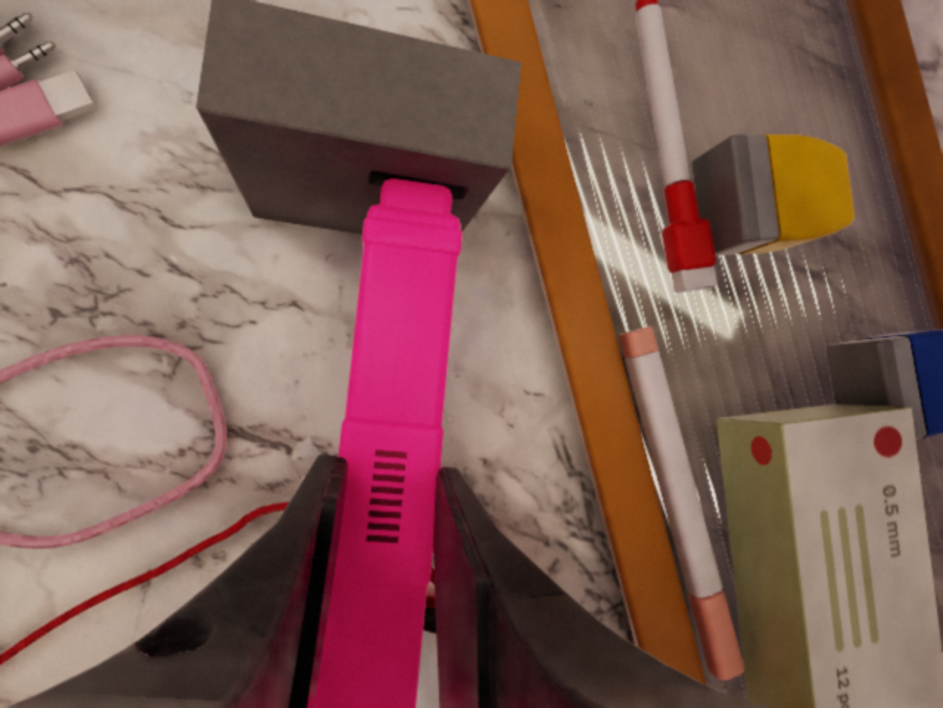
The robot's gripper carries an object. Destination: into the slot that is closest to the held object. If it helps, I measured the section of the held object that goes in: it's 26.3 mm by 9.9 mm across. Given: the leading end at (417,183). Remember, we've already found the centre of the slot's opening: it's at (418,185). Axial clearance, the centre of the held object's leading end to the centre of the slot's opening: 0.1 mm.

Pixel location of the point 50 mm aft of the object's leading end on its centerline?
(399,364)
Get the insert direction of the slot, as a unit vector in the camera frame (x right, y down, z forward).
[0.10, -0.99, 0.08]
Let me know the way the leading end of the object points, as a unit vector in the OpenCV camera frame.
[0.09, -0.99, 0.10]
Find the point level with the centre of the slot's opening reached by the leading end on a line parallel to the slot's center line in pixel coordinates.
(417,183)
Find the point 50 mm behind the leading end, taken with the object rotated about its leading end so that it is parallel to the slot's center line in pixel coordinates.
(398,364)
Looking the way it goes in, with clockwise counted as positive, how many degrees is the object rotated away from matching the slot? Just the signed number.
-3.9
